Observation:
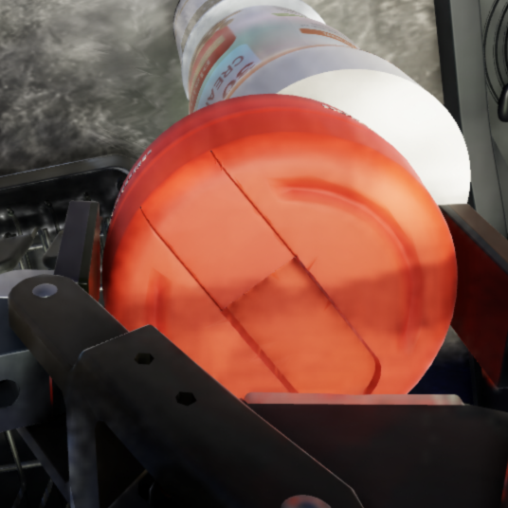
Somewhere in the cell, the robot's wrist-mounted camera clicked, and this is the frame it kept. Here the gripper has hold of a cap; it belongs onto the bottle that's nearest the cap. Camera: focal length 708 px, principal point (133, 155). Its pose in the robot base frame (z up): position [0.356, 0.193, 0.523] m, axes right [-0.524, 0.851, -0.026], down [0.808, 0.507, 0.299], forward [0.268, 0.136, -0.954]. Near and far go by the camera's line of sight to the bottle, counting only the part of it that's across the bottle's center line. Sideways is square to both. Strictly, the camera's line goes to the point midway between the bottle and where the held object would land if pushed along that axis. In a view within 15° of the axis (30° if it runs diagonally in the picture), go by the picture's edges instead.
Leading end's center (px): (258, 245)
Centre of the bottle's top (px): (342, 196)
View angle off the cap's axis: 27 degrees
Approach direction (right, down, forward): [0.03, -0.30, 0.95]
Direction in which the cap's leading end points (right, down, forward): [0.00, -0.31, 0.95]
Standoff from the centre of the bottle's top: 17.9 mm
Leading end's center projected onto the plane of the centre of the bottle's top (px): (248, 217)
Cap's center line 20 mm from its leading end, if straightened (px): (271, 284)

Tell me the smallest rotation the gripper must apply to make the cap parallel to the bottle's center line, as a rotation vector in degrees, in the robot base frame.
[2, 0, 0]

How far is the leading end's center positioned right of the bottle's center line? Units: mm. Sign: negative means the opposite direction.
-24.1

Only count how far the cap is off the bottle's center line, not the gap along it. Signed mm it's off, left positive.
24.1 mm

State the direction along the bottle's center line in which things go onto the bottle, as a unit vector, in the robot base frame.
[0.00, 0.00, -1.00]

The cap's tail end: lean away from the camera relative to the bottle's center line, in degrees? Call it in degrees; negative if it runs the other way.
1

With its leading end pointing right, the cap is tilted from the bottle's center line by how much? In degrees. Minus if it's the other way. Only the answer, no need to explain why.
-1

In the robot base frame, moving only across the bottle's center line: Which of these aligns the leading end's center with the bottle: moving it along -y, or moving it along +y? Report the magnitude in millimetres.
17.3 mm +y
